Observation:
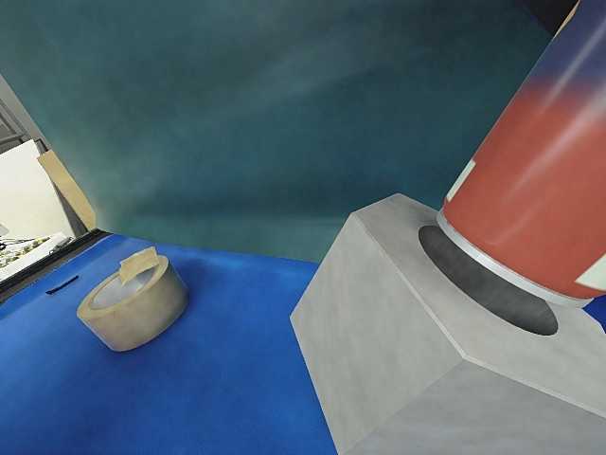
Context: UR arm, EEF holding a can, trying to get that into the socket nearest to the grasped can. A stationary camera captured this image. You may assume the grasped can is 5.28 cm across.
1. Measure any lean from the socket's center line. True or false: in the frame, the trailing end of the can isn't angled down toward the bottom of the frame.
True
